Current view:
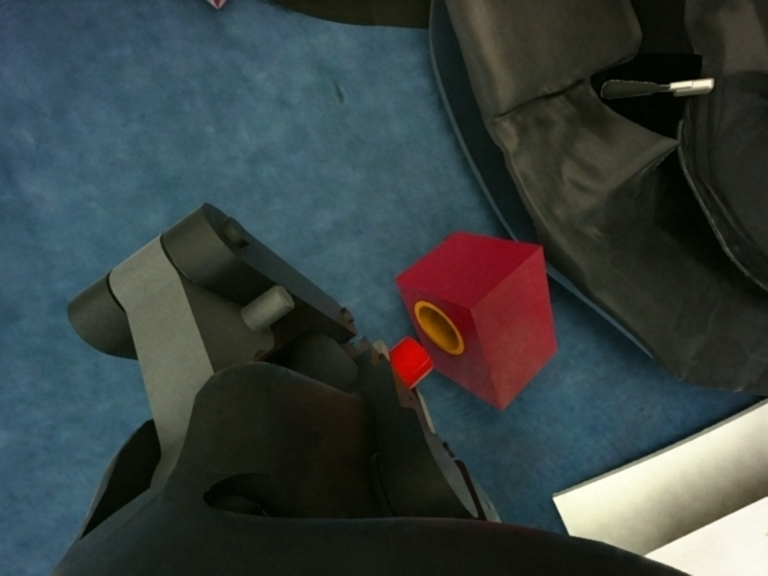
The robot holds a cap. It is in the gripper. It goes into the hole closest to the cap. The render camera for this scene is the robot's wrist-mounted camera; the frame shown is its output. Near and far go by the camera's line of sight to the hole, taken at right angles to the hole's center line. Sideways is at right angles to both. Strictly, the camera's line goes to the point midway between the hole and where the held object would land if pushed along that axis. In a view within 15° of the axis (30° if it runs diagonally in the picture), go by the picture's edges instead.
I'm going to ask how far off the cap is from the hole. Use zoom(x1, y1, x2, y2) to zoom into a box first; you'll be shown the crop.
zoom(370, 280, 490, 400)
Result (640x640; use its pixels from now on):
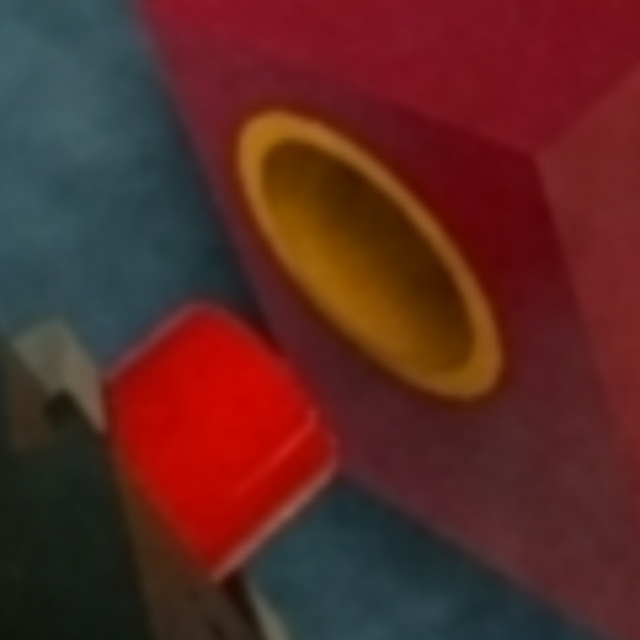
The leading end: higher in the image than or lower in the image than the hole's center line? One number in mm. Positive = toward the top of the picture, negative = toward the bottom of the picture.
-2.4
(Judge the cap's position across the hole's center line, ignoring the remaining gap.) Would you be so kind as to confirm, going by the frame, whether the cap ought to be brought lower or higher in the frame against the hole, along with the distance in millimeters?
Higher, 2.4 mm
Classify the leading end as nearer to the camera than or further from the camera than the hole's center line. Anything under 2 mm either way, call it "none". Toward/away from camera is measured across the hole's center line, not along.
Further
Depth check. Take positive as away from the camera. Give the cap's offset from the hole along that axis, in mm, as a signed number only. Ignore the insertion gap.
+10.5
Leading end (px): (261, 387)
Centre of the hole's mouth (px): (362, 257)
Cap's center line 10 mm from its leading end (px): (171, 467)
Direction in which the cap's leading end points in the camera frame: [0.75, -0.57, 0.34]
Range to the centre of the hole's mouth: 14.8 cm
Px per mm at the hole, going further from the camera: 5.2
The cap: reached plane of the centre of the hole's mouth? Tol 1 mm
No
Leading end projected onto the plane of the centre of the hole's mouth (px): (344, 314)
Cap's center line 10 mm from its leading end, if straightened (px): (171, 467)
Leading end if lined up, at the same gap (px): (274, 334)
